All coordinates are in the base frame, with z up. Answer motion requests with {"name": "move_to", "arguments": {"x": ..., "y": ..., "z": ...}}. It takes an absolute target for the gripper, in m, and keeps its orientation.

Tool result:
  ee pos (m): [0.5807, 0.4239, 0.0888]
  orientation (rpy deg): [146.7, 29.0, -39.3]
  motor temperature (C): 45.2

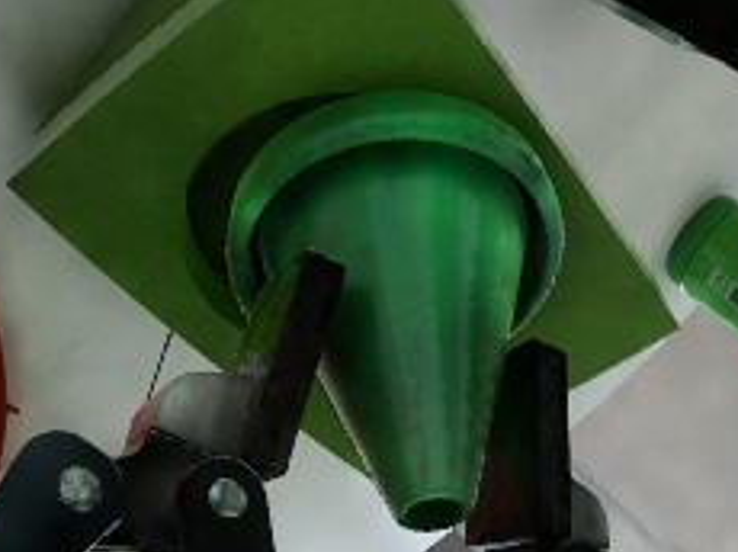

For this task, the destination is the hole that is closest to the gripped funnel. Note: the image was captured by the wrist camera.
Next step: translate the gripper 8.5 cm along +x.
{"name": "move_to", "arguments": {"x": 0.6657, "y": 0.4239, "z": 0.0888}}
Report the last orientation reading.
[146.7, 29.0, -39.3]
